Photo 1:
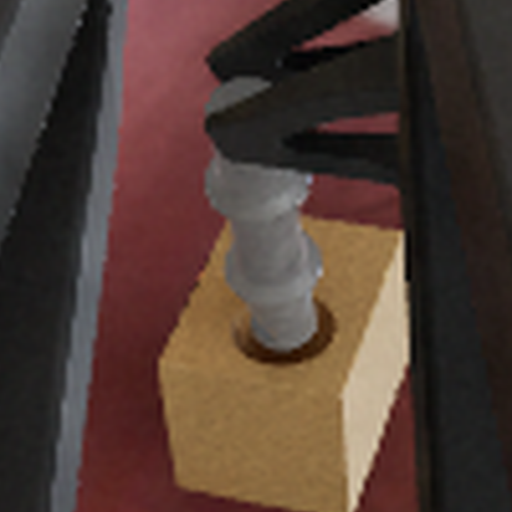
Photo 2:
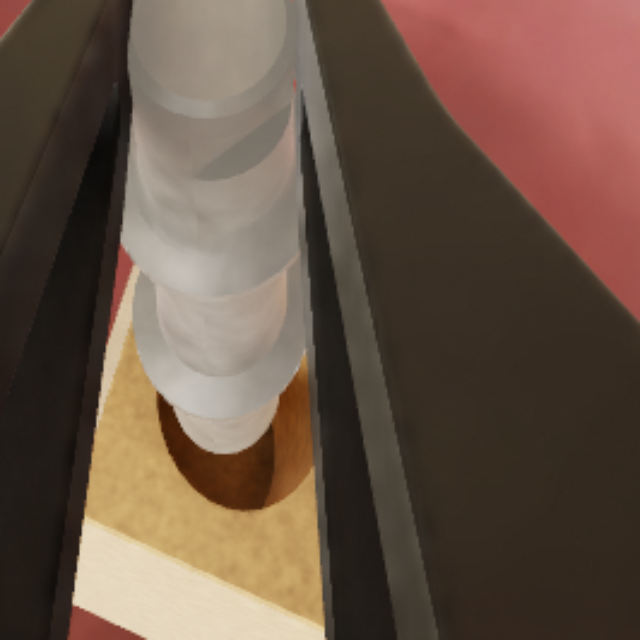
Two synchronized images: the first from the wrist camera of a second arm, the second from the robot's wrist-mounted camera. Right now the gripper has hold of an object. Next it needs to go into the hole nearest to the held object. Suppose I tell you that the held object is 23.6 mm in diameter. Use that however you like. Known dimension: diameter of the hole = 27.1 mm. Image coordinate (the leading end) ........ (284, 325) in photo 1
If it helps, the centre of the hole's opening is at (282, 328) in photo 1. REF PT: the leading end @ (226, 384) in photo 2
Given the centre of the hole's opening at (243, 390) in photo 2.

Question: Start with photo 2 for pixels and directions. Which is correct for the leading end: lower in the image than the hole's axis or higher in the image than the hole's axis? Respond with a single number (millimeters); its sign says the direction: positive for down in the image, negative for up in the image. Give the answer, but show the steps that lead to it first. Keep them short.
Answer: Leading end at (226, 384), hole at (243, 390)
Gap along the axis ≈ 5.7 mm
Pushed straight in, it lands at (218, 394)
Its miss has a component of 5.7 px down in the image
Scale that way ≈ 8.31 px/mm
Offset = 5.7 / 8.31 = 0.7 mm
So: +0.7

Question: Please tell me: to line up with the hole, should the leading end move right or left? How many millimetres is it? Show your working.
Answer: Leading end at (226, 384), hole at (243, 390)
Gap along the axis ≈ 5.7 mm
Pushed straight in, it lands at (218, 394)
Its miss has a component of 25.4 px left
Scale that way ≈ 6.36 px/mm
Offset = 25.4 / 6.36 = 4.0 mm
So: 4.0 mm right

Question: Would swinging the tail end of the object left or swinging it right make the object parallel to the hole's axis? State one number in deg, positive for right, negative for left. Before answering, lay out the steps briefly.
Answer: Leading end at (226, 384)
50 mm back along its center line: (220, 253)
If it were straight, that would be at (312, 269)
The difference has a component of 89.7 px left
At about 7.95 px/mm, that's 89.7 / 7.95 = 11.3 mm
Its tail end leans asin(11.3 / 50) = 13° that way, so its leading end points right
So: +13

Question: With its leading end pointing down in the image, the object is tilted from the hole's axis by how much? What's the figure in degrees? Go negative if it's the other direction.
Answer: +2

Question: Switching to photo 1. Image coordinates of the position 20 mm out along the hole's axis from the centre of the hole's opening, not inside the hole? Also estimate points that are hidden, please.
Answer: (278, 278)

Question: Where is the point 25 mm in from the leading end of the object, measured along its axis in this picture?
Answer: (275, 280)

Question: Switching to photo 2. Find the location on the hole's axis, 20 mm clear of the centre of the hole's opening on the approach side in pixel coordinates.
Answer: (274, 352)

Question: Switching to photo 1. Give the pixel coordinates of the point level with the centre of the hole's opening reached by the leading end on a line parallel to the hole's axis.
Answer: (285, 339)

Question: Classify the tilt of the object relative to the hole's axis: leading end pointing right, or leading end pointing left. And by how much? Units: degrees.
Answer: 2° right

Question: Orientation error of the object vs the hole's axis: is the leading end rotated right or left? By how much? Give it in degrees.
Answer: 2° right

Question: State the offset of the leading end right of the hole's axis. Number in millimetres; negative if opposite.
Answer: +0.4
